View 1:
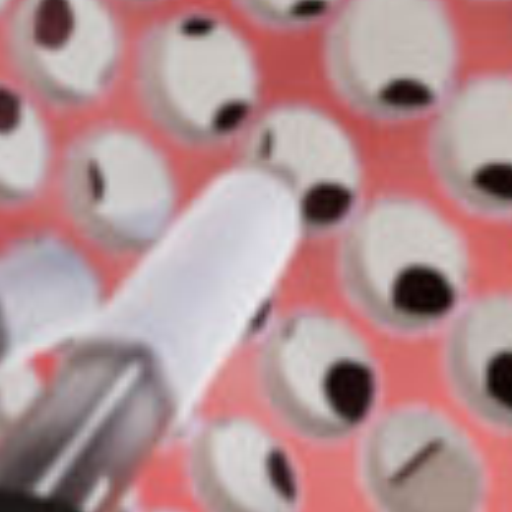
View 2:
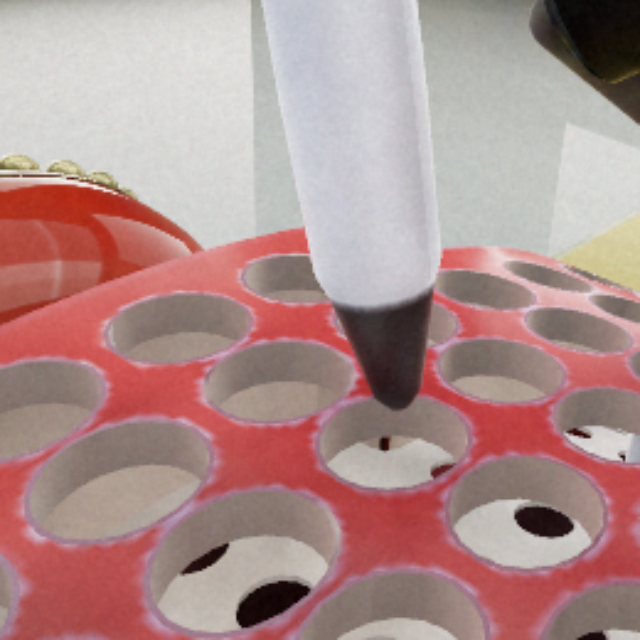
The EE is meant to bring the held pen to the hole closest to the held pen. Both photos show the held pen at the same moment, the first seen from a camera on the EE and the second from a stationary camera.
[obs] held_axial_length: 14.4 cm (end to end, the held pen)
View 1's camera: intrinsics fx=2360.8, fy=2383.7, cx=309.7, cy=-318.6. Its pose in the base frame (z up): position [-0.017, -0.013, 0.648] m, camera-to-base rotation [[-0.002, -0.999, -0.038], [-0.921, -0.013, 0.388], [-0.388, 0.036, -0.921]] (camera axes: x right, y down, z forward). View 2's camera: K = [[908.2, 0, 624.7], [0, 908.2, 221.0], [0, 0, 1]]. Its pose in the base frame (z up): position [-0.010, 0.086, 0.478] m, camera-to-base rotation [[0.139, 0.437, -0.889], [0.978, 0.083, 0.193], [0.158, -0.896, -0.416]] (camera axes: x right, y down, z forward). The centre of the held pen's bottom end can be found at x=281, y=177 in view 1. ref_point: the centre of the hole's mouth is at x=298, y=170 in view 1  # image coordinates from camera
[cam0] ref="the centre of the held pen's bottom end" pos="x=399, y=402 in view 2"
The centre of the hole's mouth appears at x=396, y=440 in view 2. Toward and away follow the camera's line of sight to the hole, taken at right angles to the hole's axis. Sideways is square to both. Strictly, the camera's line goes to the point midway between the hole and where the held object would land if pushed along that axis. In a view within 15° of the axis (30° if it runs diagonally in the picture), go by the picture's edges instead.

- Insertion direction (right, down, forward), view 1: [0.39, -0.04, 0.92]

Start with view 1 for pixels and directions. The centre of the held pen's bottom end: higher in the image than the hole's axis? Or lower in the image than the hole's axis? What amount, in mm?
0.2 mm higher
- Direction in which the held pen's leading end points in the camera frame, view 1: [0.22, -0.10, 0.97]
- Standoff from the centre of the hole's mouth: 4.4 mm

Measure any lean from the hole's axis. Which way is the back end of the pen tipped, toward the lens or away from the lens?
Toward the lens

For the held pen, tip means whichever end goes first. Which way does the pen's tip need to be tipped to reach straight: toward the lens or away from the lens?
Toward the lens, by 7°.
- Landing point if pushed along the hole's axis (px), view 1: x=298, y=168
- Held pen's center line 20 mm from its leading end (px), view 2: x=368, y=190
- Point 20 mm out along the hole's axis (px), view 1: x=217, y=216

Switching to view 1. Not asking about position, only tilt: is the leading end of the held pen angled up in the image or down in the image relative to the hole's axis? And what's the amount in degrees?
8 deg up

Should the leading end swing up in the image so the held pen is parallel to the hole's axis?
No
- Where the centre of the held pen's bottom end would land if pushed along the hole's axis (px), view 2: x=396, y=442
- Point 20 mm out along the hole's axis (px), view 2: x=409, y=245
